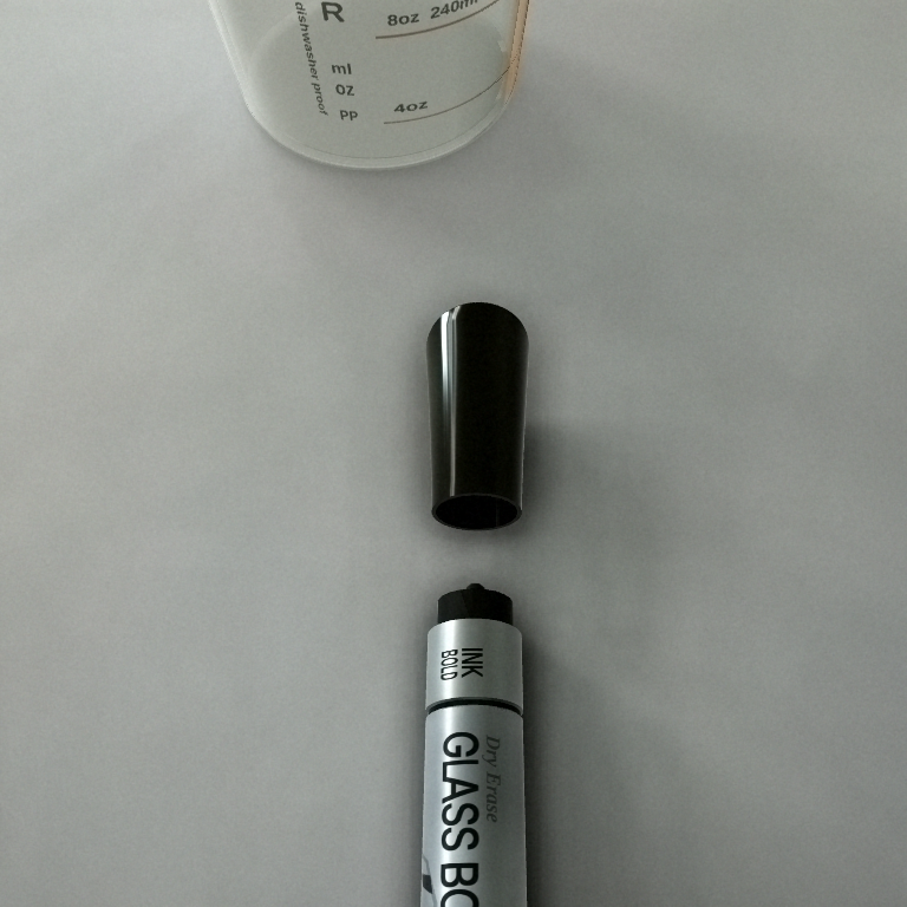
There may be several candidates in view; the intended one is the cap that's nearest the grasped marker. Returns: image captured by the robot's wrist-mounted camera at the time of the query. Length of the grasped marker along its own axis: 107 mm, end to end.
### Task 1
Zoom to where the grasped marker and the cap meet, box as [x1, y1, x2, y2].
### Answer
[250, 420, 660, 830]
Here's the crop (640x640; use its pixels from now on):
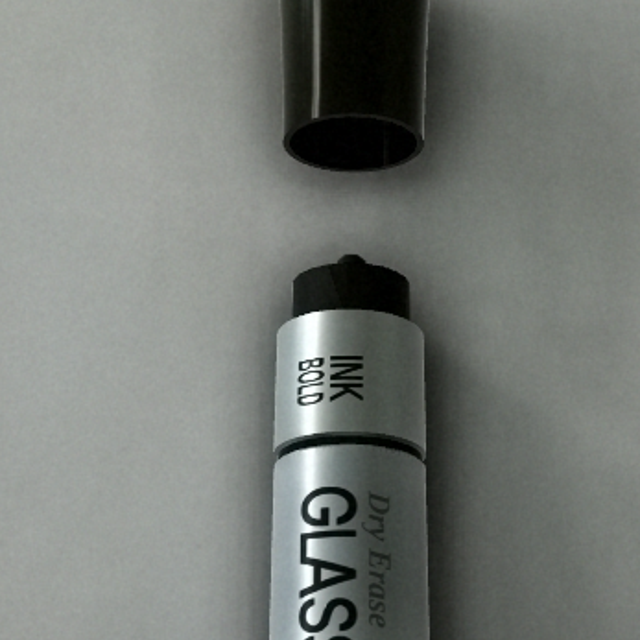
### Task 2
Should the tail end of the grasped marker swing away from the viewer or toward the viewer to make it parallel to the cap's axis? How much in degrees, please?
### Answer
3 deg away
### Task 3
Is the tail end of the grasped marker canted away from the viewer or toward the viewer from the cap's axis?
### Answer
Toward
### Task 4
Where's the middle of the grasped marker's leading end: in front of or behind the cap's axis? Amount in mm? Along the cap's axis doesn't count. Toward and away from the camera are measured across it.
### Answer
5 mm behind
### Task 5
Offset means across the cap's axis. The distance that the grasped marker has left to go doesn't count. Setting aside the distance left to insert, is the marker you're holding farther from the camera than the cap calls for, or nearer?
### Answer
Farther
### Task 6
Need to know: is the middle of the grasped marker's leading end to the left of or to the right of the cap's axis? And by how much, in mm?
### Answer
0 mm
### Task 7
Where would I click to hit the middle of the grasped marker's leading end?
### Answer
[351, 254]
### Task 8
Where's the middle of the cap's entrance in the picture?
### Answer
[353, 144]
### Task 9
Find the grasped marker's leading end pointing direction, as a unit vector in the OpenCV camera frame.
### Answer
[0.01, -0.86, 0.52]
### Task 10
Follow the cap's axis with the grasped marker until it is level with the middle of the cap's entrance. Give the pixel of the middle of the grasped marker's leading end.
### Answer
[351, 160]
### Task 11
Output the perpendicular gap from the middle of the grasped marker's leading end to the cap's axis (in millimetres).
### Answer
5
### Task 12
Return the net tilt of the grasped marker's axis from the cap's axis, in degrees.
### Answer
3
